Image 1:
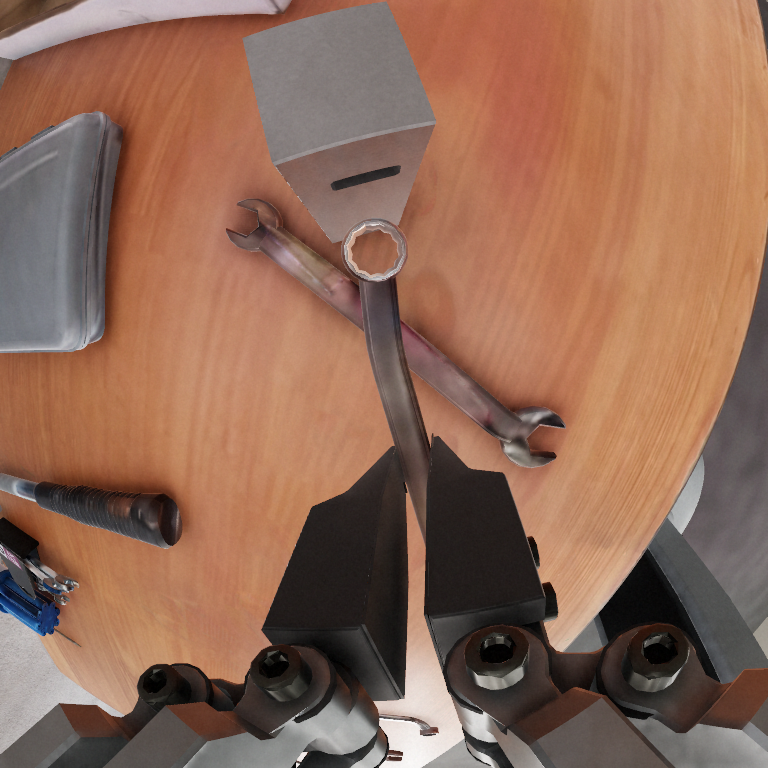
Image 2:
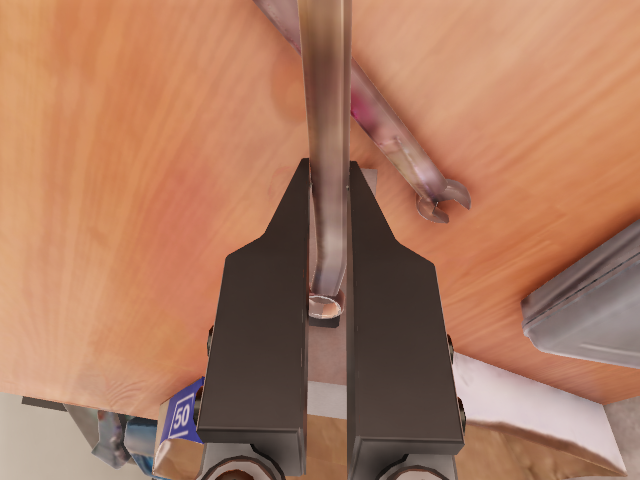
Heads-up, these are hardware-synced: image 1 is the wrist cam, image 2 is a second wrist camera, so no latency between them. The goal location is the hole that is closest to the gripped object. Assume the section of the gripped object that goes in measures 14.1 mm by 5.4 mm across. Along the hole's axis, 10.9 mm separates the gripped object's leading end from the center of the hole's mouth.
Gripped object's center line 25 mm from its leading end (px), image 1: (397, 330)
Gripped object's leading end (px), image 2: (321, 312)
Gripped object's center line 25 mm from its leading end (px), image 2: (319, 266)
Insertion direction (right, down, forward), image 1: [-0.27, -0.94, -0.22]
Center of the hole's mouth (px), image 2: (315, 316)
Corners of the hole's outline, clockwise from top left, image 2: (294, 303), (341, 309), (338, 329), (290, 323)
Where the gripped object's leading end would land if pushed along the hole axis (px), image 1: (352, 175)
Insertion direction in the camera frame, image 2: [0.03, 0.62, 0.78]
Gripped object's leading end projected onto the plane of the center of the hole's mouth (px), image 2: (322, 328)
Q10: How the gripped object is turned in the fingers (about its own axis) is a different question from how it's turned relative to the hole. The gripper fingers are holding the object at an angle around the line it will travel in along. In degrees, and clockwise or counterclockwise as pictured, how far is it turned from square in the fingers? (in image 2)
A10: 7 degrees, clockwise
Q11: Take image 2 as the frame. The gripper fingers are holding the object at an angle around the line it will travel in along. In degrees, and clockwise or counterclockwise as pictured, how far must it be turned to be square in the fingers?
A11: 7 degrees, counterclockwise
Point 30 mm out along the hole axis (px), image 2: (311, 265)
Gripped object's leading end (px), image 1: (365, 220)
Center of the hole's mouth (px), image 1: (365, 177)
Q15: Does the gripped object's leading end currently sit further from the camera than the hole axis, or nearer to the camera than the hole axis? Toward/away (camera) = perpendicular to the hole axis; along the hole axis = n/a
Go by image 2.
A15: Nearer
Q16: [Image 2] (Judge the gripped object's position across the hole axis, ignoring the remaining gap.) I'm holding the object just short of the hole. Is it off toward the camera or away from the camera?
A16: It's off toward the camera.
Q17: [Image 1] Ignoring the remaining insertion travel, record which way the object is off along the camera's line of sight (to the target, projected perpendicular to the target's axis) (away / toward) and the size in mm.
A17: Toward, 5 mm
